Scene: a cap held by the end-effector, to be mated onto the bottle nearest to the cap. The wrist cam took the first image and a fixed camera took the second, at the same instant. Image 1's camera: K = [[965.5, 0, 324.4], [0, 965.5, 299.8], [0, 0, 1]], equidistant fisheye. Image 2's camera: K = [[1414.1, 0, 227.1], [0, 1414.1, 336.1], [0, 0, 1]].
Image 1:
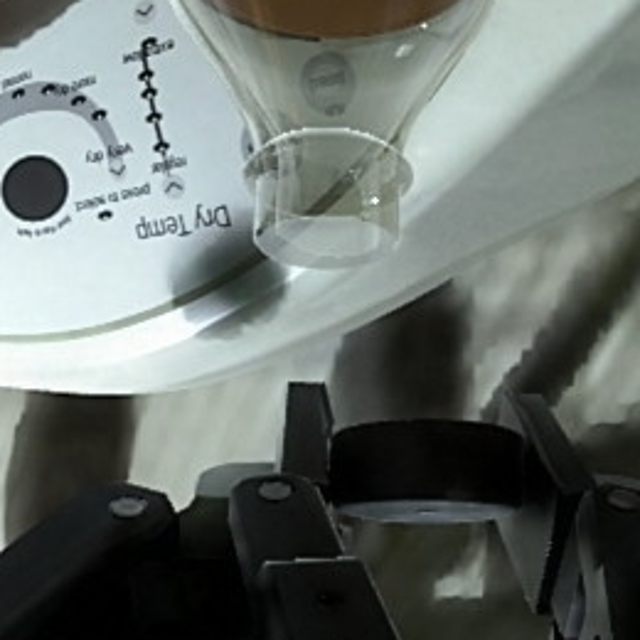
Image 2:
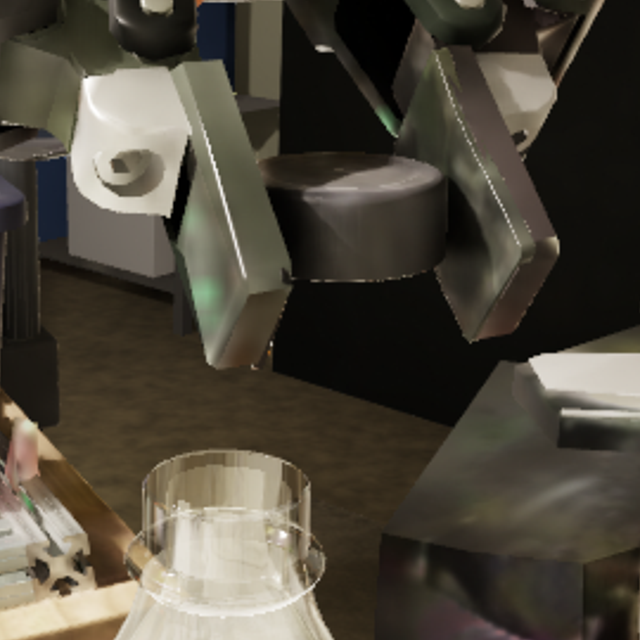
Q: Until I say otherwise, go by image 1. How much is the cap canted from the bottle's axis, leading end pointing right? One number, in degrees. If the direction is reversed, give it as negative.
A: +1
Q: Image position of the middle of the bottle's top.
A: (326, 244)
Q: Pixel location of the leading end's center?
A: (427, 439)
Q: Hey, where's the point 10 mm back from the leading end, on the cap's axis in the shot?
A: (426, 502)
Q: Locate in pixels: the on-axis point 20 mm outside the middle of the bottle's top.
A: (324, 360)
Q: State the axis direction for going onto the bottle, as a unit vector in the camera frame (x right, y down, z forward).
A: [0.01, -0.94, 0.34]
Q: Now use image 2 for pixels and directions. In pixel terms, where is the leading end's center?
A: (338, 252)
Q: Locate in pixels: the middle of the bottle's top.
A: (226, 480)
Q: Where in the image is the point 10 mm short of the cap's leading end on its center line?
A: (339, 182)
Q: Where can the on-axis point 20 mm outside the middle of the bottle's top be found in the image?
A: (229, 349)
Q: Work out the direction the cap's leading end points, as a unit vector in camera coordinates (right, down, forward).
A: [0.00, 0.95, 0.32]
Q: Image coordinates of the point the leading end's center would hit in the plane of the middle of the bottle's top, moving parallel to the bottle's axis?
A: (328, 465)
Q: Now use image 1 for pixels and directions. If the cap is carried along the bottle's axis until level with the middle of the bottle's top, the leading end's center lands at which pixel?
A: (423, 246)
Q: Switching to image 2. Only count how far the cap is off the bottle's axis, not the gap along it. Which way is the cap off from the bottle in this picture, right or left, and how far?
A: Right, 14.9 mm
